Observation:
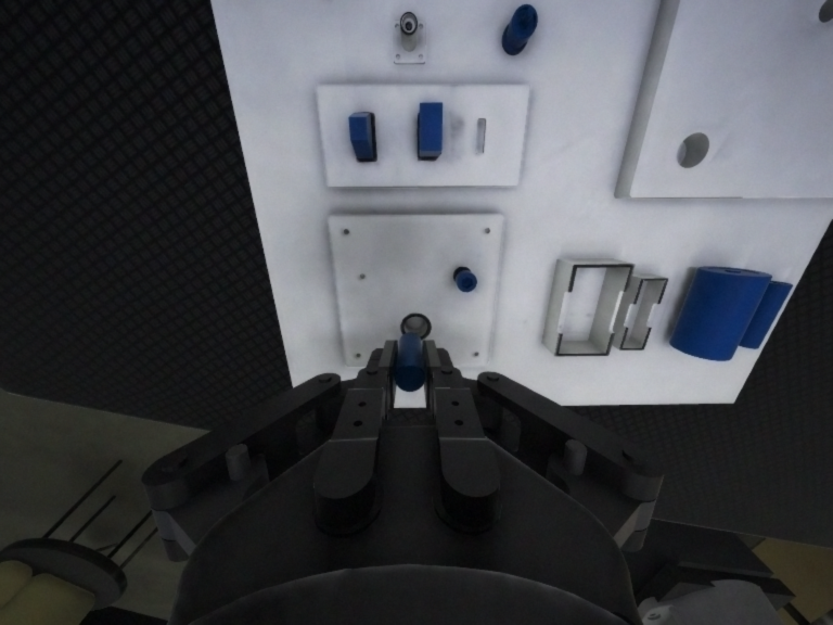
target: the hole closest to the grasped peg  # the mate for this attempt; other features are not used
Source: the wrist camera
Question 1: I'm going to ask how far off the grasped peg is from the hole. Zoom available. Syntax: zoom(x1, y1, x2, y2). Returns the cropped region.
zoom(360, 300, 470, 410)
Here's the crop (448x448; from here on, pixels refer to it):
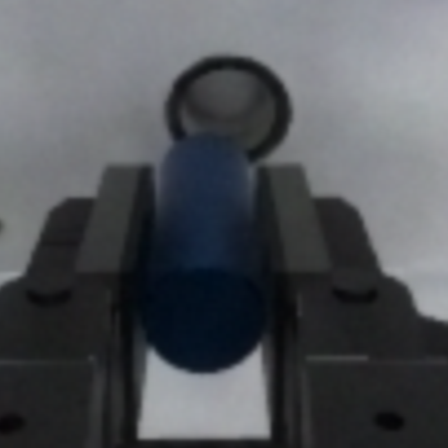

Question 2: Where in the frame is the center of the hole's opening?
(227, 113)

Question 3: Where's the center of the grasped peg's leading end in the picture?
(205, 175)

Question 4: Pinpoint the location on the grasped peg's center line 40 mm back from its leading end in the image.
(204, 286)

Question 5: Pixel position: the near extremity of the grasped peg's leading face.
(205, 132)

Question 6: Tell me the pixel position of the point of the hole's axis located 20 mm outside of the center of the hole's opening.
(229, 164)

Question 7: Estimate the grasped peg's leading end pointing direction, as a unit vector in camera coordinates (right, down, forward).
[-0.02, -0.26, 0.97]

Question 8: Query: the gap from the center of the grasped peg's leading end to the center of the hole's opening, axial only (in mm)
13.8 mm

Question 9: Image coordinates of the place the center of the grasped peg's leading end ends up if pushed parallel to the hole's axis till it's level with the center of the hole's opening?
(205, 140)

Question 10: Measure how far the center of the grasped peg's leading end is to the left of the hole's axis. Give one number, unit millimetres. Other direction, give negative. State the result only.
3.9

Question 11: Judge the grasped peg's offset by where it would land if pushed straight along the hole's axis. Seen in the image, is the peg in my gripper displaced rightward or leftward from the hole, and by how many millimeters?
Leftward, 3.9 mm

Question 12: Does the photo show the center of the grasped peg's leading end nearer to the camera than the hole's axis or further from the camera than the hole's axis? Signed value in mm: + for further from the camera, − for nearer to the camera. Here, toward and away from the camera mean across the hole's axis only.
5.4

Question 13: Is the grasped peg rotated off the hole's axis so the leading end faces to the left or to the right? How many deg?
0 deg

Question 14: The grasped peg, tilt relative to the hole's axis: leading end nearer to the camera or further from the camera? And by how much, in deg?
Further, 6 deg

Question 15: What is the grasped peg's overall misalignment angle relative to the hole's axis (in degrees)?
6 deg
